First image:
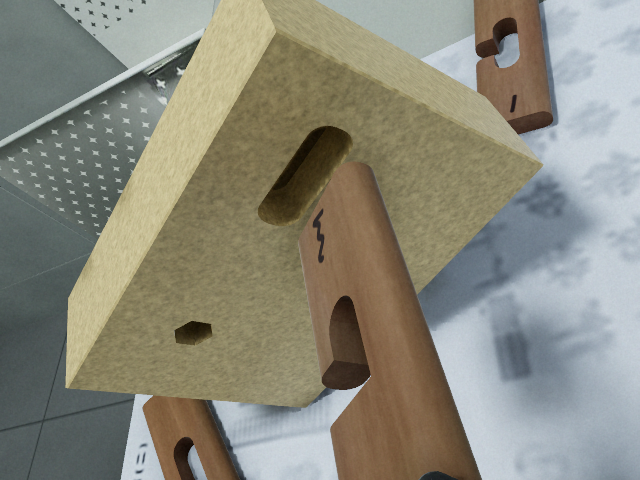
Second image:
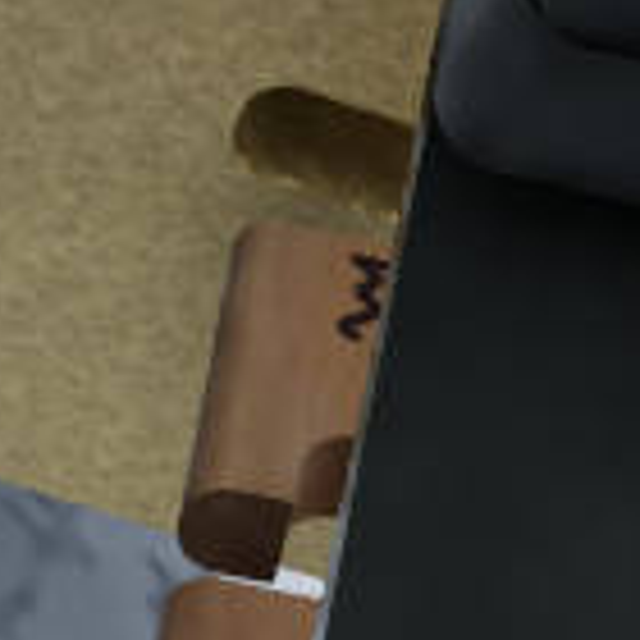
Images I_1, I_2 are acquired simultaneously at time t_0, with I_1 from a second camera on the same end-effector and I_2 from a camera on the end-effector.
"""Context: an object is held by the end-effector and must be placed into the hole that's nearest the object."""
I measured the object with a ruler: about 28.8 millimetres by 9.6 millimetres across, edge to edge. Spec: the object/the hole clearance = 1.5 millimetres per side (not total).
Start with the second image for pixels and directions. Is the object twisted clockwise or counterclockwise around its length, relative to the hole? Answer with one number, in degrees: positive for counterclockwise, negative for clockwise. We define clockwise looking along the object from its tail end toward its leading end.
9

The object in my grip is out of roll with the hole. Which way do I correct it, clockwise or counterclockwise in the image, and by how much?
Clockwise, by 9°.

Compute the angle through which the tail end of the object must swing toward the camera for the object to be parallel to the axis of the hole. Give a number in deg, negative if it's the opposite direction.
-8

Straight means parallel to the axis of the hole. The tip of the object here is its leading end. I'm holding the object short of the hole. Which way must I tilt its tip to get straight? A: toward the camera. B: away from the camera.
A

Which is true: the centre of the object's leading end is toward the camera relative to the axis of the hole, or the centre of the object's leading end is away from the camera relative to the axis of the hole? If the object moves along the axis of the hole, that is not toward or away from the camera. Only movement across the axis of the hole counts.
Away

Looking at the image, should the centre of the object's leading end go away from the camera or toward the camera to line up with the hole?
Toward

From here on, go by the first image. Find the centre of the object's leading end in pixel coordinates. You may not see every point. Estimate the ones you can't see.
(334, 210)

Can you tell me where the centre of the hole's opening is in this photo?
(304, 179)

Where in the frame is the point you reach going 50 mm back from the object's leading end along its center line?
(381, 397)

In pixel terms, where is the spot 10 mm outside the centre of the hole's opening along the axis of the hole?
(314, 206)

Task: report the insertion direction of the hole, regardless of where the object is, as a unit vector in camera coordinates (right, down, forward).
[-0.27, -0.70, 0.67]

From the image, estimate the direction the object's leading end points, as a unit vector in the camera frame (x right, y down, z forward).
[-0.14, -0.68, 0.72]

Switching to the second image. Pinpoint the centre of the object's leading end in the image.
(375, 282)

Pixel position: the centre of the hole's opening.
(387, 169)

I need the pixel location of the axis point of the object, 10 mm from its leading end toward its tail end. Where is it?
(368, 344)

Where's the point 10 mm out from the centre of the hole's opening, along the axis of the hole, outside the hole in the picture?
(379, 237)

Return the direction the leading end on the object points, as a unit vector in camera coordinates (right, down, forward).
[0.08, -0.55, 0.83]

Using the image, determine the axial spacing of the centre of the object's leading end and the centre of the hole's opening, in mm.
11 mm

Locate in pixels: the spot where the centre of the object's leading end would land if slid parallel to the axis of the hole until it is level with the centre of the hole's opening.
(384, 204)

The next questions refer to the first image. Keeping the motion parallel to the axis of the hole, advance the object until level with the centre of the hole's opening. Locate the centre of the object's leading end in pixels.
(321, 180)
